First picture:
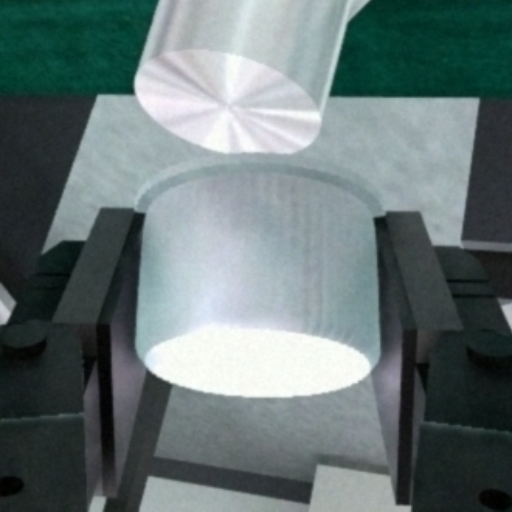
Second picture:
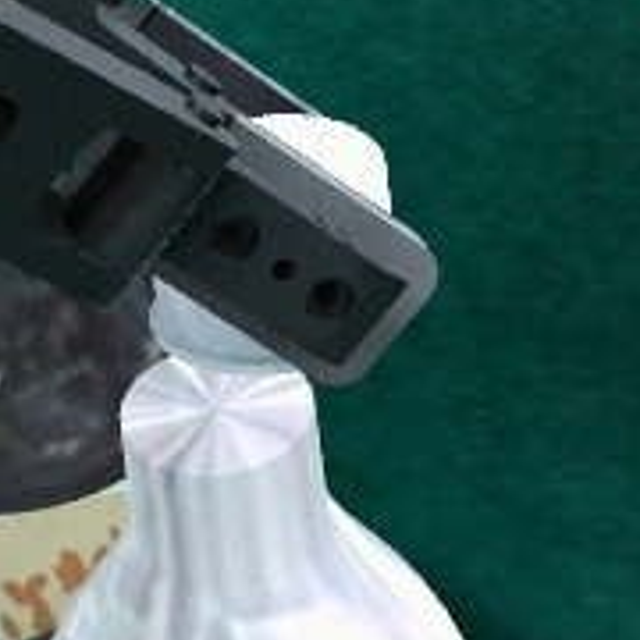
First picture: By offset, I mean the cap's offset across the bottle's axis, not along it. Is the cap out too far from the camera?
Yes

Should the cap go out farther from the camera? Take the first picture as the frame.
No

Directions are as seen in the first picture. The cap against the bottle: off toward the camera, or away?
away

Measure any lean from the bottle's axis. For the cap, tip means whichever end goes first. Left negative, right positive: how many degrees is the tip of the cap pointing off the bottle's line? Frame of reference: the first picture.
-12°

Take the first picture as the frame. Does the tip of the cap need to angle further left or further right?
Further right

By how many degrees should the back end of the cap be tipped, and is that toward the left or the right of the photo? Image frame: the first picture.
12°, toward the left.

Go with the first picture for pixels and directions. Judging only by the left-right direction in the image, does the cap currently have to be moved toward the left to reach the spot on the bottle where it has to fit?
Yes
